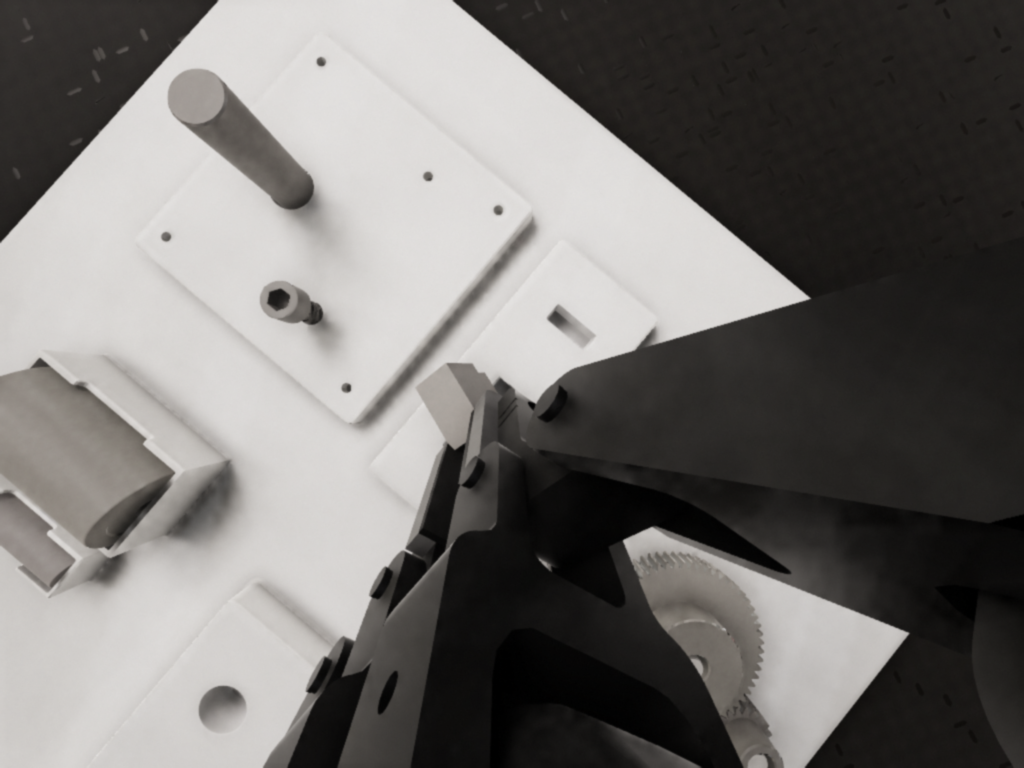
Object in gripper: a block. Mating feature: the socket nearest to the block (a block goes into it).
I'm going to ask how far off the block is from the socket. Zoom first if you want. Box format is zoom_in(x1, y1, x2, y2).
zoom_in(370, 340, 530, 500)
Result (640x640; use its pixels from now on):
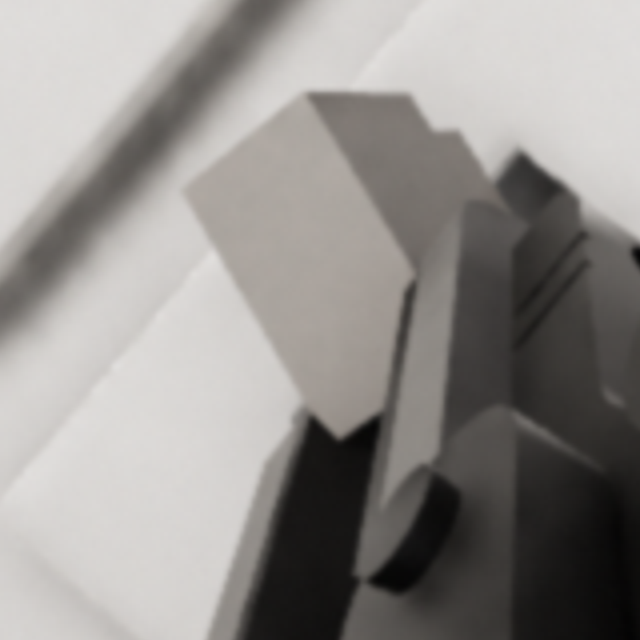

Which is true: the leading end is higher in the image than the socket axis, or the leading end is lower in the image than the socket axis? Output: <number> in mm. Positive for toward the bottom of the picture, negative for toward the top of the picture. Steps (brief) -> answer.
Leading end at (473, 235), socket at (558, 247)
Gap along the axis ≈ 14.5 mm
Pushed straight in, it lands at (481, 232)
Its miss has a component of 14.6 px toward the top of the picture
Scale that way ≈ 10.44 px/mm
Offset = 14.6 / 10.44 = 1.4 mm
Final answer: -1.4

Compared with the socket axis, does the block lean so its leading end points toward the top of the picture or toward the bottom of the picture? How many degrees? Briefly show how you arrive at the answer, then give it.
Leading end at (473, 235)
20 mm back along its center line: (358, 259)
If it were straight, that would be at (457, 241)
The difference has a component of 19.5 px toward the bottom of the picture
At about 14.0 px/mm, that's 19.5 / 14.0 = 1.4 mm
Its rear end leans asin(1.4 / 20) = 4° that way, so its leading end points toward the top of the picture
Final answer: 4 deg up

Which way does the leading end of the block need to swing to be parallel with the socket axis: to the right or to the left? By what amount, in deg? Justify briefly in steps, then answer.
Leading end at (473, 235)
20 mm back along its center line: (358, 259)
If it were straight, that would be at (457, 241)
The difference has a component of 100.9 px to the left
At about 14.0 px/mm, that's 100.9 / 14.0 = 7.2 mm
Its rear end leans asin(7.2 / 20) = 21° that way, so its leading end points to the right
Final answer: 21 deg left
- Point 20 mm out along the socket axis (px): (560, 254)
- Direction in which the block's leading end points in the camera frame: [0.35, -0.05, 0.94]
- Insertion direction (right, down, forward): [-0.01, 0.02, 1.00]
